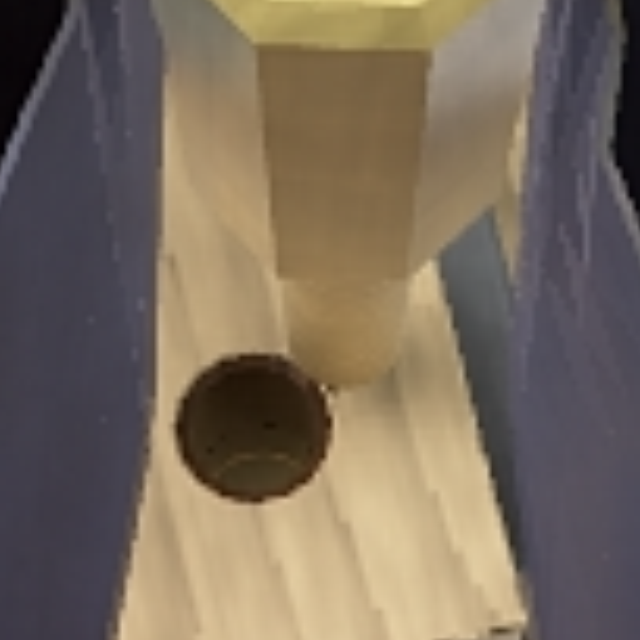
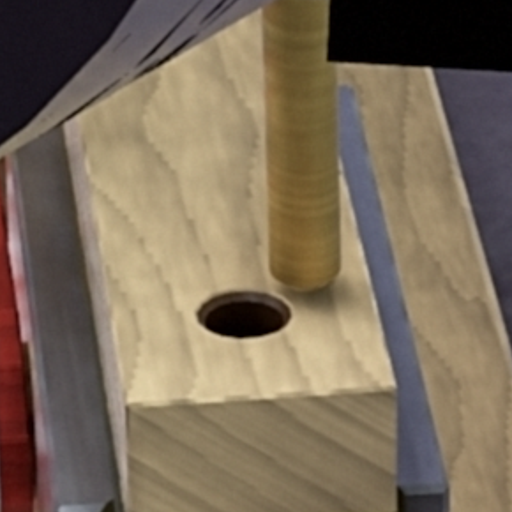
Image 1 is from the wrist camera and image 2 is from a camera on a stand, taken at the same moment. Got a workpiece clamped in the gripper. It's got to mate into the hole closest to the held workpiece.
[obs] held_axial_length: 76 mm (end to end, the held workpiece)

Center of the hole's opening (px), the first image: (254, 426)
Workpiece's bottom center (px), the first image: (344, 334)
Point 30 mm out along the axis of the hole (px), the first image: (236, 242)
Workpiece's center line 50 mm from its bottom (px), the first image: (348, 80)
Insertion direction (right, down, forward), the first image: [-0.05, 0.34, 0.94]
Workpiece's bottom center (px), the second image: (305, 279)
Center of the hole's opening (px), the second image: (244, 313)
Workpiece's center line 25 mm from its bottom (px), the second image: (299, 27)
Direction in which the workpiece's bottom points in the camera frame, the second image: [0.07, 0.80, 0.60]
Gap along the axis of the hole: 1 mm
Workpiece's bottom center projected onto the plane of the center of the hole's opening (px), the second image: (305, 287)
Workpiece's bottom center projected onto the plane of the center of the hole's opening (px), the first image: (344, 338)
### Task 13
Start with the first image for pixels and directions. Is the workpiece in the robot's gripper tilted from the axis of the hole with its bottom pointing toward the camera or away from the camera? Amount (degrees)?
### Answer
Away, 6 deg
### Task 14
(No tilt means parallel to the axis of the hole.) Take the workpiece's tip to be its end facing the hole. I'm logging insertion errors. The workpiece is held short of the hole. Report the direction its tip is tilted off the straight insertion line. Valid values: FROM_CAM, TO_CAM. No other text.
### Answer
FROM_CAM
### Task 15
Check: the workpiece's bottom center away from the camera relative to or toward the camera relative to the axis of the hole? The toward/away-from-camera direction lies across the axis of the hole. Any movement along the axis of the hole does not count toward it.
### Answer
Away
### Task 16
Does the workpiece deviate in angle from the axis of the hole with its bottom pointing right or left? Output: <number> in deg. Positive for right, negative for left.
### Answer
0
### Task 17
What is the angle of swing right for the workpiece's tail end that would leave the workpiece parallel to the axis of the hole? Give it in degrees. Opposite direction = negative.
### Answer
0
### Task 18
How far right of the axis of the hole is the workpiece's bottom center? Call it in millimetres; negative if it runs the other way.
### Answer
+5
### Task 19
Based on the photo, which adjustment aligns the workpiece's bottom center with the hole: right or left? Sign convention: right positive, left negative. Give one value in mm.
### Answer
-5
